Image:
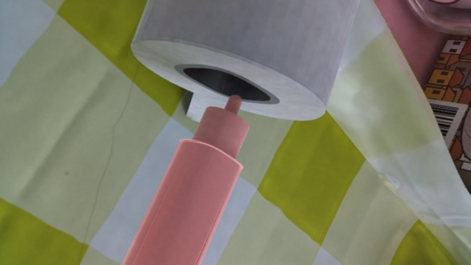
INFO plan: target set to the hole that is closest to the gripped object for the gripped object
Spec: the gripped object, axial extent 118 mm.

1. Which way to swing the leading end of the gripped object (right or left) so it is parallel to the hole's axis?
left

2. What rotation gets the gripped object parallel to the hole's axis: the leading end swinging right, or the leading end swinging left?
left

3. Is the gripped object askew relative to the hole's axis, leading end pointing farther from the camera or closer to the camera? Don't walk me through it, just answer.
farther

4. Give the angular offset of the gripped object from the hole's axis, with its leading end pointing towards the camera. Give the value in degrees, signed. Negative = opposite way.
-8

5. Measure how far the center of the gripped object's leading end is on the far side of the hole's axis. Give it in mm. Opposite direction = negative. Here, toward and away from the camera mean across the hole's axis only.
+2

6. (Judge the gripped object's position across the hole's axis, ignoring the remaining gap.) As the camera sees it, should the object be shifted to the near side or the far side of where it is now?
the near side
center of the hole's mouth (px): (226, 85)
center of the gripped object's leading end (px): (237, 95)
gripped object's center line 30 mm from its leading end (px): (186, 209)
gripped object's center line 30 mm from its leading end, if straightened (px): (197, 214)
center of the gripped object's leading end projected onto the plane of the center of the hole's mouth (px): (239, 91)
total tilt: 10°
